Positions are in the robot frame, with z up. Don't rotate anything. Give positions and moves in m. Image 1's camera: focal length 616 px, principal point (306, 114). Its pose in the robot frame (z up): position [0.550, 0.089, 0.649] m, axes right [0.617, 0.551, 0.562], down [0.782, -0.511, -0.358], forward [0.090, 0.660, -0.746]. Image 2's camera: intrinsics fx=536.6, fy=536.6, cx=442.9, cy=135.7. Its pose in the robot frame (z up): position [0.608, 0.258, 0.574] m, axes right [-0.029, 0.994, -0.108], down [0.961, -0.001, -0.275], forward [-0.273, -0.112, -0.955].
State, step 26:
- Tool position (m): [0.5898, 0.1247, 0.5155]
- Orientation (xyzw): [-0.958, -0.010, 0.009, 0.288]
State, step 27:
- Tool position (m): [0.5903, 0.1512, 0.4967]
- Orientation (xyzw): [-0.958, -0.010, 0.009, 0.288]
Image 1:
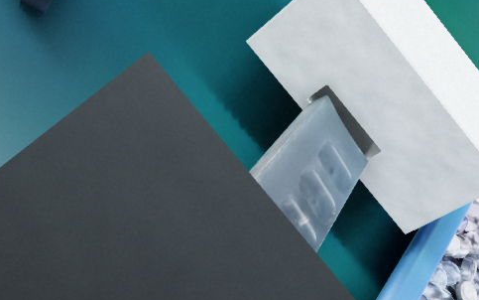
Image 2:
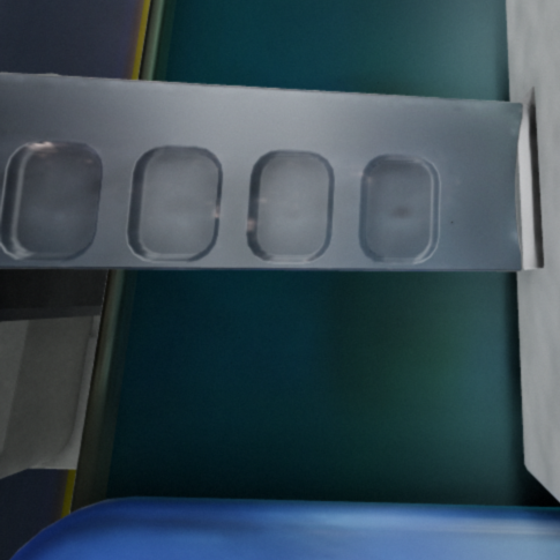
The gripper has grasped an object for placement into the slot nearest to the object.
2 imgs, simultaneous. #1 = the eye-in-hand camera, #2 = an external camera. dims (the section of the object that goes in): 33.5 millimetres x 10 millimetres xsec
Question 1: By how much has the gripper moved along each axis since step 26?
[0.0005, 0.0265, -0.0188]

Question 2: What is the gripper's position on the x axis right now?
0.5903 m
